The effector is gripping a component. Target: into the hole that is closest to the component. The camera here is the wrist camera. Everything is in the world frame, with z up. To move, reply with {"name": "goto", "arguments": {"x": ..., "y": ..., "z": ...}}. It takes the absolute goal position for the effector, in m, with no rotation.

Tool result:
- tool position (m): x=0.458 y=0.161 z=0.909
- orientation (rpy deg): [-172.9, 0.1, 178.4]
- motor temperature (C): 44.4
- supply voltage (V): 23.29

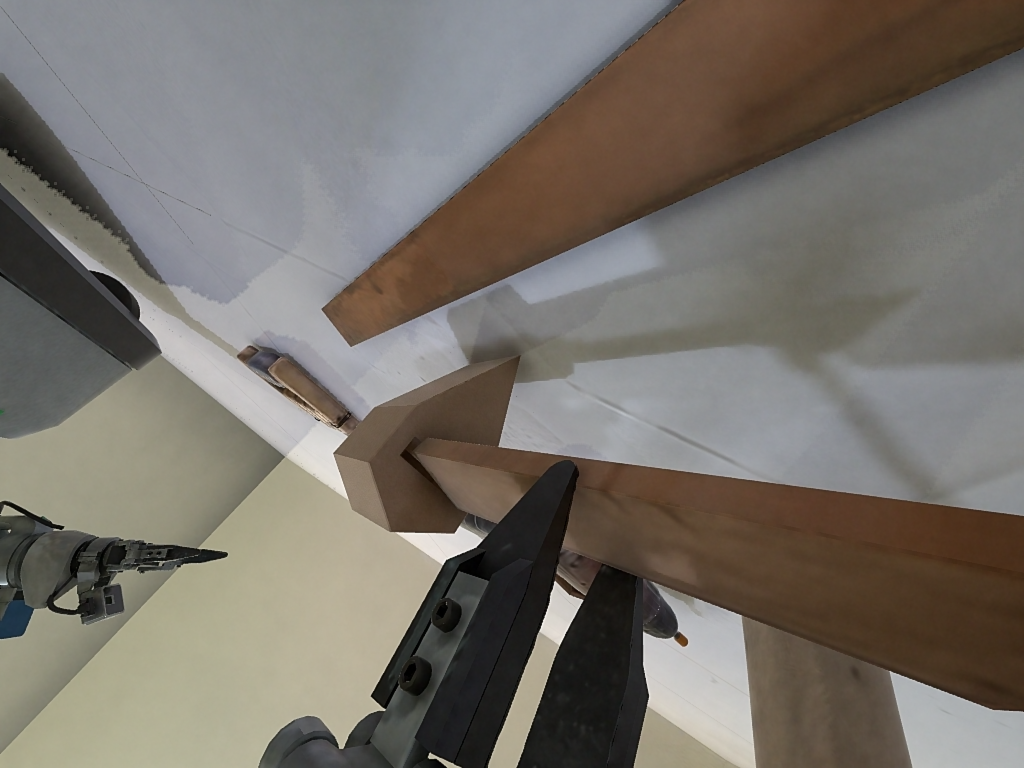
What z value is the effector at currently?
0.909 m
